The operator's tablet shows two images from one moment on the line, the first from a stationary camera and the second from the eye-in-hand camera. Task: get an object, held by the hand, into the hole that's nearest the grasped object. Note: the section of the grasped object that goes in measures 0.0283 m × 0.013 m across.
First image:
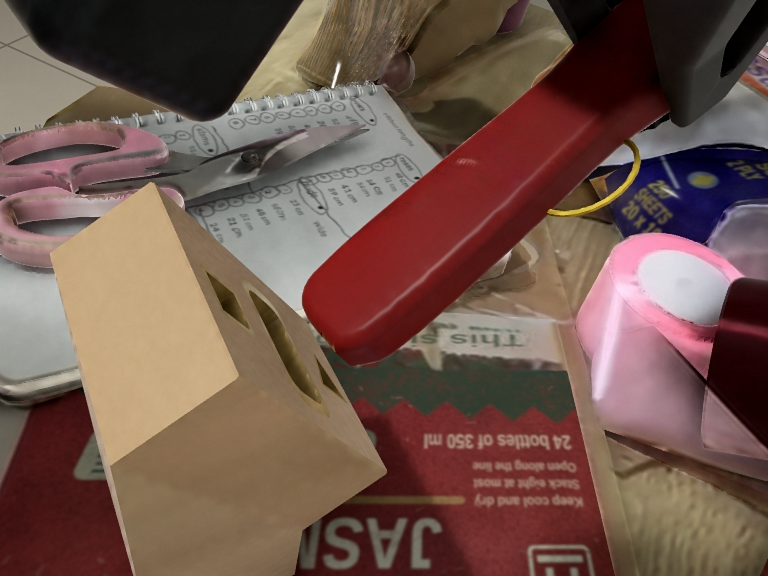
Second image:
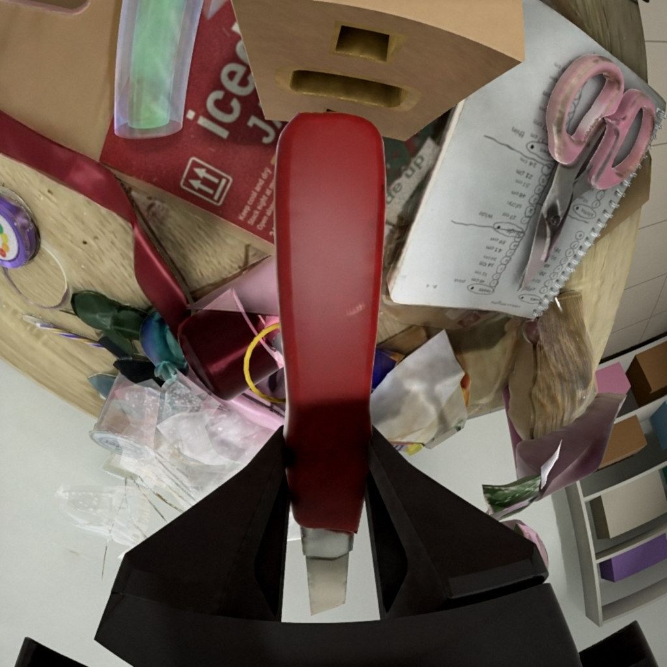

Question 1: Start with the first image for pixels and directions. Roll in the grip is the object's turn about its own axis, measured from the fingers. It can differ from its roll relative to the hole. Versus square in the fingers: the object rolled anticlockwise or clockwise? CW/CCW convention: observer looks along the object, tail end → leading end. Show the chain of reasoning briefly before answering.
Across its leading end, its midline runs from (305, 312) to (342, 363)
Square in the fingers, that would run from (301, 309) to (345, 366)
So it's rolled about 11° clockwise
Answer: clockwise

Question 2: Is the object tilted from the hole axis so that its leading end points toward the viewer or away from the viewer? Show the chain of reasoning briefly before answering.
If it were straight, the object would be seen about 81° from end-on
It's seen about 84° from end-on
Its tail end leans 84 - 81 = 3° away from the viewer, so its leading end points toward the viewer
Answer: toward

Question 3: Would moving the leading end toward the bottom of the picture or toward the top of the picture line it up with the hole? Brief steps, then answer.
Leading end at (323, 337), hole at (284, 345)
Gap along the axis ≈ 8.7 mm
Pushed straight in, it lands at (292, 358)
Its miss has a component of 14.9 px toward the bottom of the picture
Scale that way ≈ 4.31 px/mm
Offset = 14.9 / 4.31 = 3.5 mm
Answer: up

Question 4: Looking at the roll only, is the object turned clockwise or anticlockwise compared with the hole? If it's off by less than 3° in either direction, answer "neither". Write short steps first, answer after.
Across its leading end, its midline runs from (305, 312) to (342, 363)
Matched to the hole, that would run from (303, 310) to (344, 365)
So it's rolled about 7° clockwise
Answer: clockwise

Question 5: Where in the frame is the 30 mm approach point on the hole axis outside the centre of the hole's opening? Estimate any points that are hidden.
(390, 272)

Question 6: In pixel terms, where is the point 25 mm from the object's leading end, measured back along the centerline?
(404, 266)

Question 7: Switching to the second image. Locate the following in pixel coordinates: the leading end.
(329, 116)

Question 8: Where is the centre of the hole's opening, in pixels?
(347, 88)

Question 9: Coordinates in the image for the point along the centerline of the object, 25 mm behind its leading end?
(328, 206)

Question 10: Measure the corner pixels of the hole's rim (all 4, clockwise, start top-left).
(288, 68), (412, 90), (395, 109), (289, 91)

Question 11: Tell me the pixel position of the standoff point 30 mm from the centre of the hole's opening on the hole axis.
(332, 192)

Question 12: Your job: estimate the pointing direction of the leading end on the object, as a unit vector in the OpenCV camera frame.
[0.01, -0.96, -0.28]

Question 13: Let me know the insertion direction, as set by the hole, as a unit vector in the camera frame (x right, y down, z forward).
[0.14, -0.95, -0.29]

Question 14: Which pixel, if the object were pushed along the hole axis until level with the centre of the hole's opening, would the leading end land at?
(334, 88)

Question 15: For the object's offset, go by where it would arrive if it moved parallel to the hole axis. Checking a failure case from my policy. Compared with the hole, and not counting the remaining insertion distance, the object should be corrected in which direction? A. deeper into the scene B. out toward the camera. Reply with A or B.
B

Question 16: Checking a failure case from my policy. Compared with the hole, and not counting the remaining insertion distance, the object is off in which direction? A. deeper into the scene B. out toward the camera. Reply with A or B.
A

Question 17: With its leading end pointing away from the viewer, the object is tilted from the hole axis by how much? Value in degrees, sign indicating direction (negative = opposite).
+1
